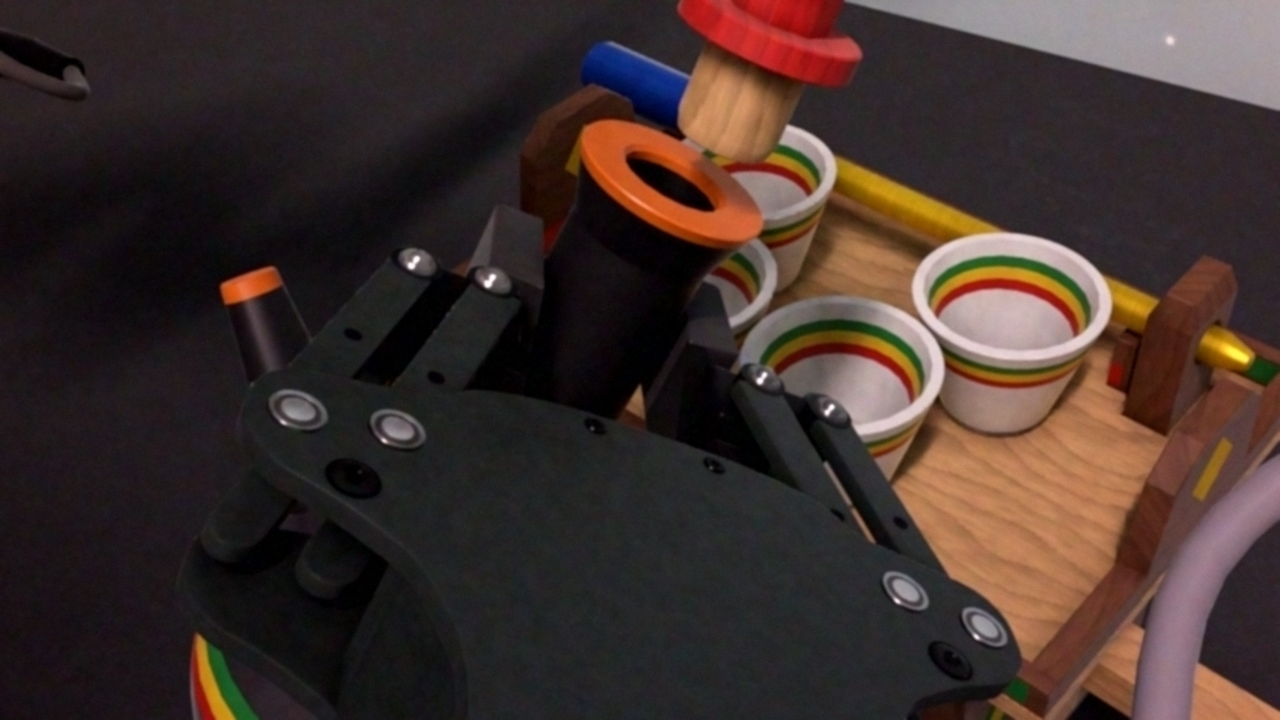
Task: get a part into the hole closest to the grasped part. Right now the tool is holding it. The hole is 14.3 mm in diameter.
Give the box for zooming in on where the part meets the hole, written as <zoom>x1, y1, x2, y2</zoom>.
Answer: <zoom>510, 0, 860, 350</zoom>
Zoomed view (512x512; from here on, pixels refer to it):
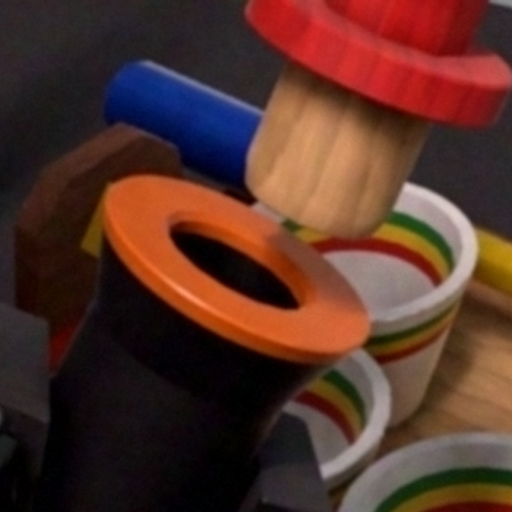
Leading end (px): [309, 208]
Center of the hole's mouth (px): [241, 259]
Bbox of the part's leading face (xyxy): [240, 173, 376, 244]
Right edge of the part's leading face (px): [376, 238]
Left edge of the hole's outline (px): [171, 219]
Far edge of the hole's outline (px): [255, 235]
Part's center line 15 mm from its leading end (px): [375, 55]
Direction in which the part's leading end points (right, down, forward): [-0.36, 0.82, 0.44]
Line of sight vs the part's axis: 73 degrees
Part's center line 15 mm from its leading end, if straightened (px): [391, 65]
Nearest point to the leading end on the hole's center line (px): [283, 184]
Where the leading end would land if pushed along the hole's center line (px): [265, 283]
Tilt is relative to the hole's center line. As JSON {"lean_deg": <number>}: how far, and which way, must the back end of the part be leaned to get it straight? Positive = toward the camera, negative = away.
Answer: {"lean_deg": 2}
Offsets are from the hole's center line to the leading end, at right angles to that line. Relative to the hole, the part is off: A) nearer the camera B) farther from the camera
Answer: A
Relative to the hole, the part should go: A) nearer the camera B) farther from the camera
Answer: B
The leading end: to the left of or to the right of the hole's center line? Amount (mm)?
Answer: Right, 3.1 mm
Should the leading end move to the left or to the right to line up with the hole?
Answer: Left
